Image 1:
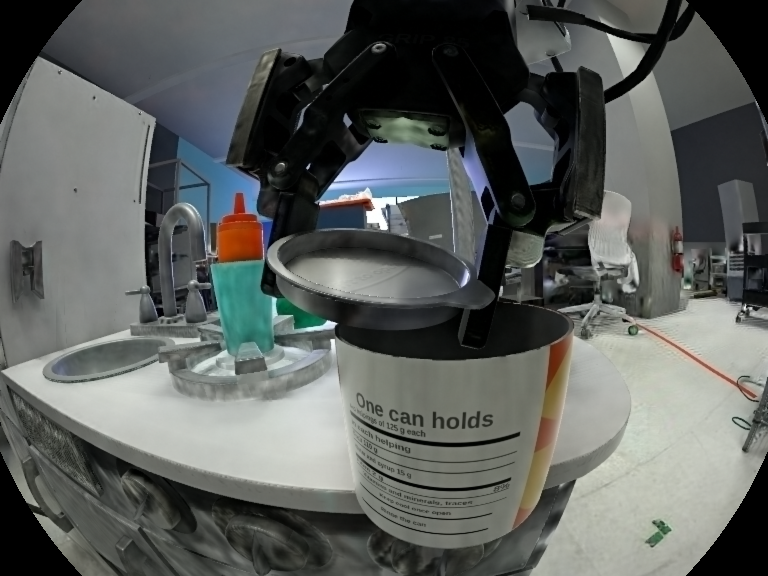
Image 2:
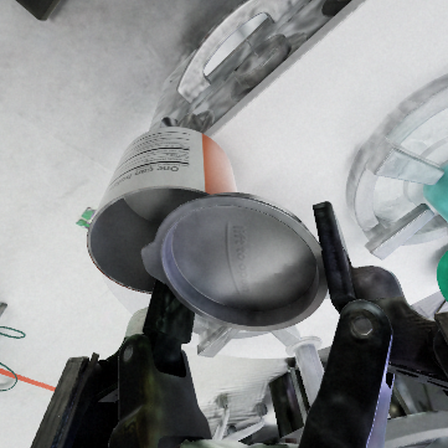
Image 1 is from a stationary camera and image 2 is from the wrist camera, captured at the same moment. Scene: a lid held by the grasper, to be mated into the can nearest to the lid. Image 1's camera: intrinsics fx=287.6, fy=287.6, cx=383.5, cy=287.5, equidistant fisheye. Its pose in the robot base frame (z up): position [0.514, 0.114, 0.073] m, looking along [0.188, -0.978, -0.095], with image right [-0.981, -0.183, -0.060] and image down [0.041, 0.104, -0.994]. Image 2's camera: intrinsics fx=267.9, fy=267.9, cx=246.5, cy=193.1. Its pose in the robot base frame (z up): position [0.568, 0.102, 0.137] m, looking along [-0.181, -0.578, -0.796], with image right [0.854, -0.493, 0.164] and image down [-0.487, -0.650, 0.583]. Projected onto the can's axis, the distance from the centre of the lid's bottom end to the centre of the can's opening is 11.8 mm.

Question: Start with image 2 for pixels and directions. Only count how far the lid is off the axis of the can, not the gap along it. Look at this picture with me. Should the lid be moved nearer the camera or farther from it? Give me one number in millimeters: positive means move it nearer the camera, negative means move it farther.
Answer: -3.0 mm
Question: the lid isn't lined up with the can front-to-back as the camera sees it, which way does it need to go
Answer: back, away from the camera
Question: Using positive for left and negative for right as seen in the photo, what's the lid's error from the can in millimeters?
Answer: -27.5 mm
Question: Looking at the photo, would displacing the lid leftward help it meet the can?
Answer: Yes
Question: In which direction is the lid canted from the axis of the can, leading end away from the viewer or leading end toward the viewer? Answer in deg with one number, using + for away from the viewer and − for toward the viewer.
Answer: 6
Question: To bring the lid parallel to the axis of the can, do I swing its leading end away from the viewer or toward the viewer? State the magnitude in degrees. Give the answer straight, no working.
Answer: 6° toward
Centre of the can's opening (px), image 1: (453, 320)
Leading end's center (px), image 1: (372, 277)
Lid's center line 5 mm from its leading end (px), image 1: (374, 263)
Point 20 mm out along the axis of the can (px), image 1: (451, 245)
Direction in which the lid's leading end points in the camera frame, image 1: [-0.13, 0.90, 0.41]
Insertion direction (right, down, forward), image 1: [0.06, 0.99, 0.09]
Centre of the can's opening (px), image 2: (172, 248)
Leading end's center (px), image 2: (241, 259)
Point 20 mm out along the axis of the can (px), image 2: (168, 289)
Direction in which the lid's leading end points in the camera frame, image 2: [0.19, -0.48, 0.86]
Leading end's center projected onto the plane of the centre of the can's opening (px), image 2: (237, 237)
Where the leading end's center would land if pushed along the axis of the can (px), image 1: (374, 314)
